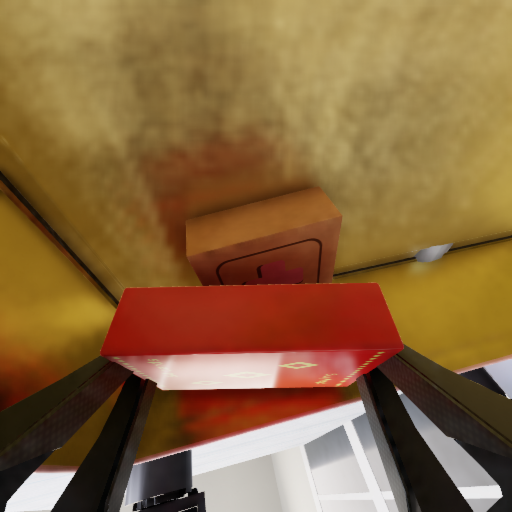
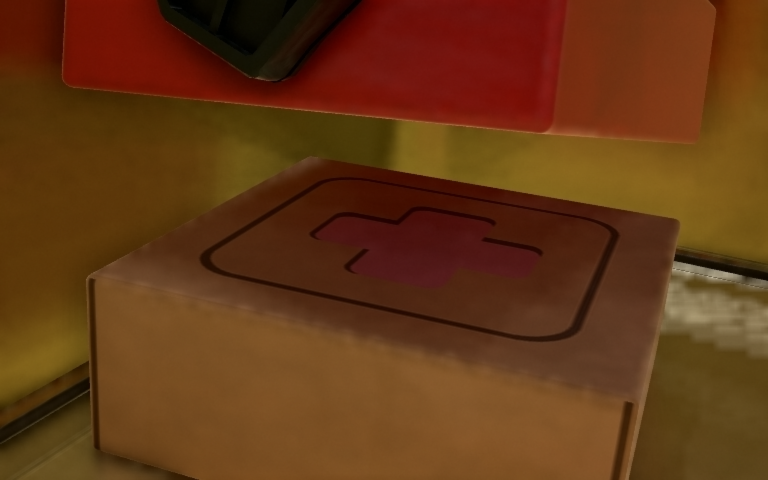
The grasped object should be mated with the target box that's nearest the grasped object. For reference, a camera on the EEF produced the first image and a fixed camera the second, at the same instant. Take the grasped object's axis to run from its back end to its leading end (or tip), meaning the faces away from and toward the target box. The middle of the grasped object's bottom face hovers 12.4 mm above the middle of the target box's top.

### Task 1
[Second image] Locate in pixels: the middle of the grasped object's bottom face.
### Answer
[444, 121]
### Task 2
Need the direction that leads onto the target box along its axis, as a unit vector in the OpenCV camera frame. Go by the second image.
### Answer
[-0.08, 0.93, 0.35]
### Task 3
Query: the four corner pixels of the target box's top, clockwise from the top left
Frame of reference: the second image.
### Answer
[78, 272], [307, 150], [684, 216], [643, 406]
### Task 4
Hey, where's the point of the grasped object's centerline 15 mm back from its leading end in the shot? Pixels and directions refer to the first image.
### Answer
[253, 354]
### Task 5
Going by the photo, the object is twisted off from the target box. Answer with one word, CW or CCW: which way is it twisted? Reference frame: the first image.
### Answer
CW
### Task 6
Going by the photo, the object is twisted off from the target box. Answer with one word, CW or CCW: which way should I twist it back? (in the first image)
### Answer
CCW
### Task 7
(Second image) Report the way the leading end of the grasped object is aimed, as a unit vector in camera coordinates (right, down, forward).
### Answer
[-0.09, 0.99, 0.13]
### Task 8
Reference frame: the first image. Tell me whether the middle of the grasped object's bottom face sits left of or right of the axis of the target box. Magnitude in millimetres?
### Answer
12.7 mm left
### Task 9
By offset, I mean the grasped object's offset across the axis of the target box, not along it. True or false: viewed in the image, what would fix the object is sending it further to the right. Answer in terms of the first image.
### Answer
True
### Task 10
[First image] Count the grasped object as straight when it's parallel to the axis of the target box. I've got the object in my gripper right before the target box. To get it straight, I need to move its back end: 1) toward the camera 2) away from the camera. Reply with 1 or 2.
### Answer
1
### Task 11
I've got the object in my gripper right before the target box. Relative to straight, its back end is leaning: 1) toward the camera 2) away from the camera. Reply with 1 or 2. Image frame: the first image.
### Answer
2
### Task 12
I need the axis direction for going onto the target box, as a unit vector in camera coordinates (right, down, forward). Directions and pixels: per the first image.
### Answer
[-0.22, -0.70, 0.68]
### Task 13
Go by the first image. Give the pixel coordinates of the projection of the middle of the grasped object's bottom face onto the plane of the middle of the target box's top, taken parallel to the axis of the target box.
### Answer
[247, 293]
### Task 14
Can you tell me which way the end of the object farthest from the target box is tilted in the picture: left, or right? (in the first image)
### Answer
Left
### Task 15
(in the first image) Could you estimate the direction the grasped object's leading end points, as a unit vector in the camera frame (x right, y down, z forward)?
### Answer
[-0.02, -0.78, 0.63]
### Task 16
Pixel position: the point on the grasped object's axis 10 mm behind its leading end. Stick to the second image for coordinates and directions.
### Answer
[451, 45]
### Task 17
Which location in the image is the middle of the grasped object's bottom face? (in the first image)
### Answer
[253, 317]
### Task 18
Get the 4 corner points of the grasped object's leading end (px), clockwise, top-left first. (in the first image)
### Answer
[123, 286], [379, 280], [337, 338], [171, 341]
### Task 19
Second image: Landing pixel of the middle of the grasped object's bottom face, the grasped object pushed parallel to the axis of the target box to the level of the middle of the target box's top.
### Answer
[435, 209]
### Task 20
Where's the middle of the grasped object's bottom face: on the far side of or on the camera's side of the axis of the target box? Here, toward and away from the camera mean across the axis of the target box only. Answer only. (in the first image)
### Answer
far side
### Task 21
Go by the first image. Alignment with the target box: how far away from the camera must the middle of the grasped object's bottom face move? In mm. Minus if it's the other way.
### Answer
-2.3
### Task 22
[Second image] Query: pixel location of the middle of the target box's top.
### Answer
[426, 240]
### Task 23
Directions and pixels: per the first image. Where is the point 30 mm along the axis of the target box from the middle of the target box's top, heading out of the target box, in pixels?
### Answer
[295, 347]
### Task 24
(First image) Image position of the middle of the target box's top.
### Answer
[273, 283]
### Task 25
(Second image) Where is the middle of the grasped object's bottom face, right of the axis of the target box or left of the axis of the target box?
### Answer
right
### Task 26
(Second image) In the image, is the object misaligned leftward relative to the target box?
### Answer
No
